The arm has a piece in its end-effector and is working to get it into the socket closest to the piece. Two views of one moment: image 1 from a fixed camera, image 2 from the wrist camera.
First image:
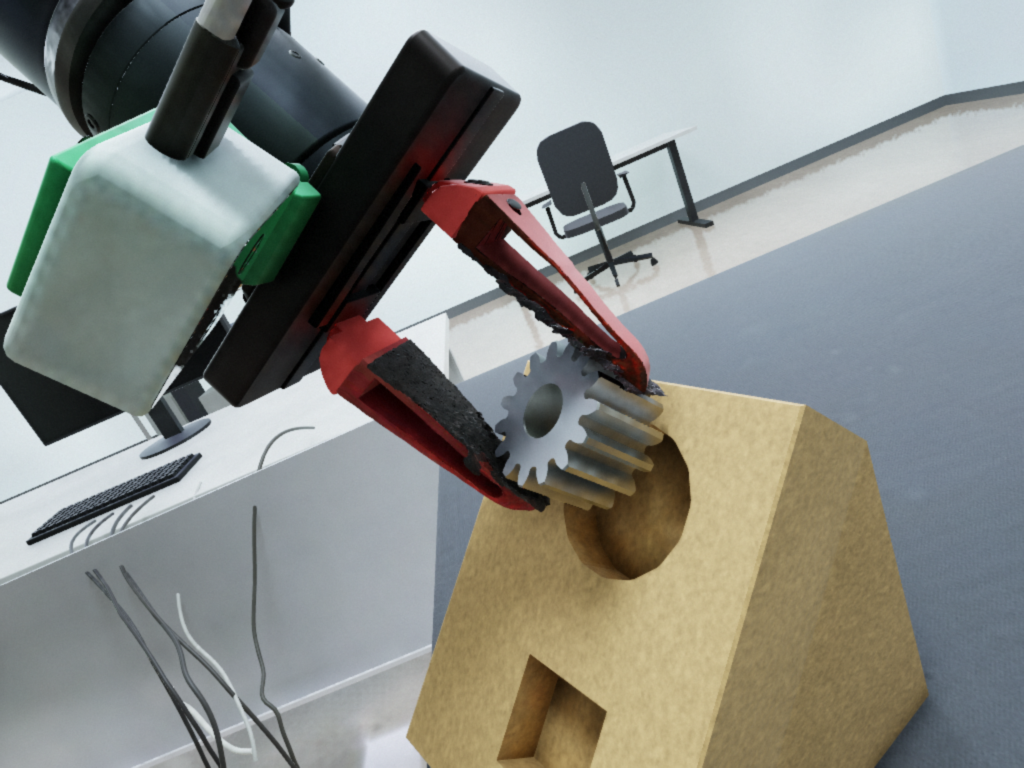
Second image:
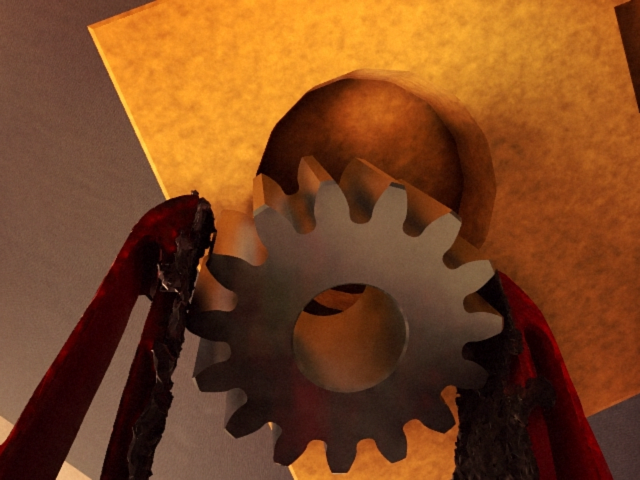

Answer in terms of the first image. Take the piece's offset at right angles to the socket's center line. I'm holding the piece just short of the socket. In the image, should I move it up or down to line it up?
down
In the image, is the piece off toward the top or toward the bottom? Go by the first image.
Top
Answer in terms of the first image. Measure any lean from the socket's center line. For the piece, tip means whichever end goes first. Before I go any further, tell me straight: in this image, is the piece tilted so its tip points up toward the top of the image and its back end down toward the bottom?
No
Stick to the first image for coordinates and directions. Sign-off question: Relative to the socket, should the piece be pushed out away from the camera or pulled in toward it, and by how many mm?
In toward the camera, 8.7 mm
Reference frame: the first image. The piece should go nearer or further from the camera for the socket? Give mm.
Nearer, 8.7 mm.
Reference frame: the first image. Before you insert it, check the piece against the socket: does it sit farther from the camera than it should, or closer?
Farther
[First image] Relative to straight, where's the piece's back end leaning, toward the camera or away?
It's leaning away from the camera.
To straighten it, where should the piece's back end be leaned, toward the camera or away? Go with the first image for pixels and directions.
It should be leaned toward the camera.
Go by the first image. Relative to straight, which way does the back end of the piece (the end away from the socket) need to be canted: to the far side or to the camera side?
Camera side
